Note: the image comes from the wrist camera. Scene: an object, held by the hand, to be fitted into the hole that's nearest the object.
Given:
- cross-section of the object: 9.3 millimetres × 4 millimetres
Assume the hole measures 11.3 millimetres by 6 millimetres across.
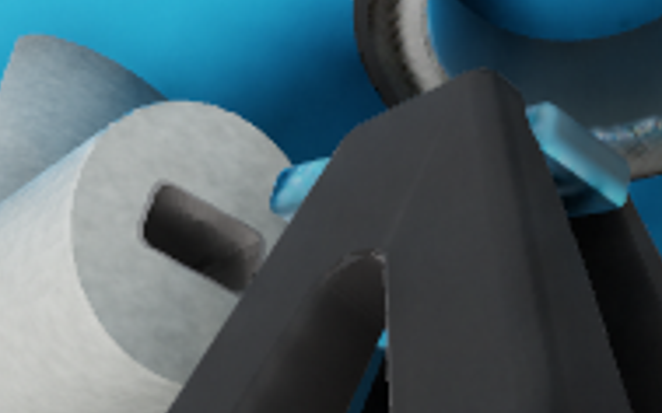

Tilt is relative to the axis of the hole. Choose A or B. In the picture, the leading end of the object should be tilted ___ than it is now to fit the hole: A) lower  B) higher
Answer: A

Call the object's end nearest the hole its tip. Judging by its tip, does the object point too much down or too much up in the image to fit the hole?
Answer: up

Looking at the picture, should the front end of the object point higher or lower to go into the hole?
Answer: lower

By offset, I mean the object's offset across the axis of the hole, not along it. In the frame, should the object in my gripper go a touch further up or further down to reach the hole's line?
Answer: up

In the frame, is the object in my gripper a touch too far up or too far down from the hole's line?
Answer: down
